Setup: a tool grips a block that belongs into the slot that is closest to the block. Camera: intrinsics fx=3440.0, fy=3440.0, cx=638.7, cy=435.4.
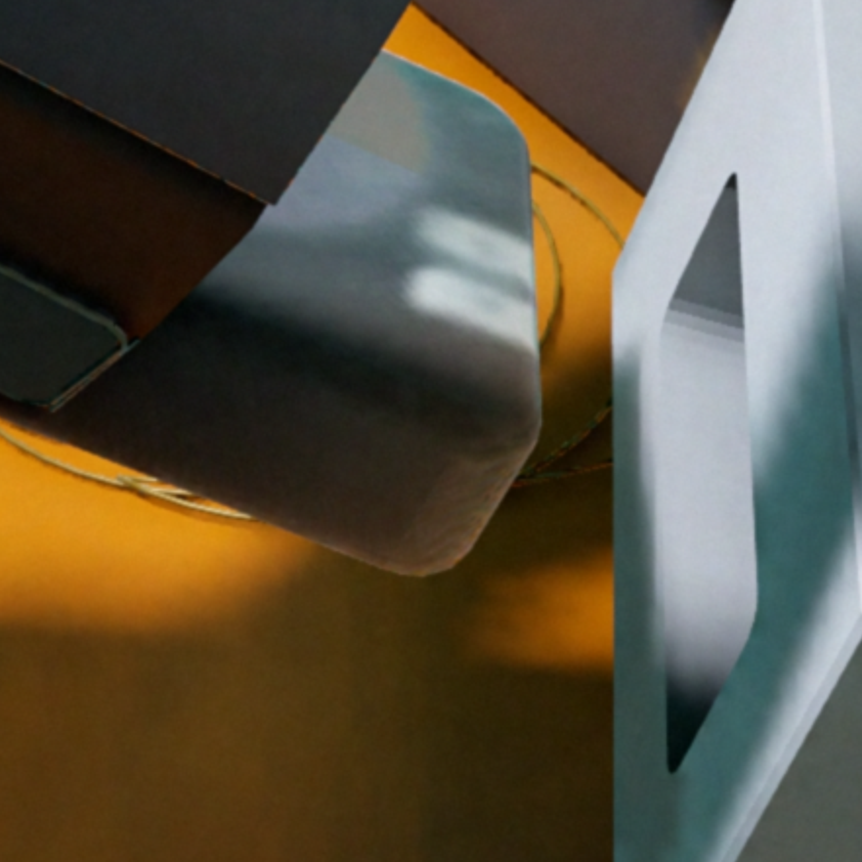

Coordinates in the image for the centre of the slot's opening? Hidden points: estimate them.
[703, 457]
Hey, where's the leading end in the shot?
[501, 344]
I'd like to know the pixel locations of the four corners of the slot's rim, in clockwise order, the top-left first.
[736, 158], [758, 619], [667, 789], [659, 322]
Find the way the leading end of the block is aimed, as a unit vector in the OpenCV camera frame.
[0.88, 0.37, 0.30]
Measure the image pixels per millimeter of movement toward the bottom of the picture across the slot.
10.6
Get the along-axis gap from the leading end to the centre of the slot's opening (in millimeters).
21.1 mm
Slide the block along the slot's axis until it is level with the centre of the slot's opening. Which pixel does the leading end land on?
[712, 401]
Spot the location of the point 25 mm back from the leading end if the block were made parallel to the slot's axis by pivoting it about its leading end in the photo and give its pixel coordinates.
[243, 274]
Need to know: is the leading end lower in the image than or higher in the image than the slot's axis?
higher
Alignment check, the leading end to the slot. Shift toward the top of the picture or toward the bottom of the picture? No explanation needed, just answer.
down
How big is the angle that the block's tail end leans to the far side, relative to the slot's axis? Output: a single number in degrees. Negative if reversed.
-4
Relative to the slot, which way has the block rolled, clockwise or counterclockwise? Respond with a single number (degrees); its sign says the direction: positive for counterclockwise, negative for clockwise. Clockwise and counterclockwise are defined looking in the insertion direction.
+7
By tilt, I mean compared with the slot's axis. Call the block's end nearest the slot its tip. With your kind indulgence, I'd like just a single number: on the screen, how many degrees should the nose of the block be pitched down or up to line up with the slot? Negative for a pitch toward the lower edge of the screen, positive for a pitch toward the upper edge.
+7°
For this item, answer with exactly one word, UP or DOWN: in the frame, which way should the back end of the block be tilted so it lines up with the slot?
DOWN
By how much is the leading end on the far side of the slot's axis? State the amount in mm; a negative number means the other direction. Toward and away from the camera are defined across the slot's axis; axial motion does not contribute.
+2.3
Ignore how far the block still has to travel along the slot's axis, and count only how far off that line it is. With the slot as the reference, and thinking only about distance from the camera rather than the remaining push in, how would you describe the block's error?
Further from the camera than the target
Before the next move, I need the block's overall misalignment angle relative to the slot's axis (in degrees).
9°
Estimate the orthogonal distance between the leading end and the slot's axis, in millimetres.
5.8 mm
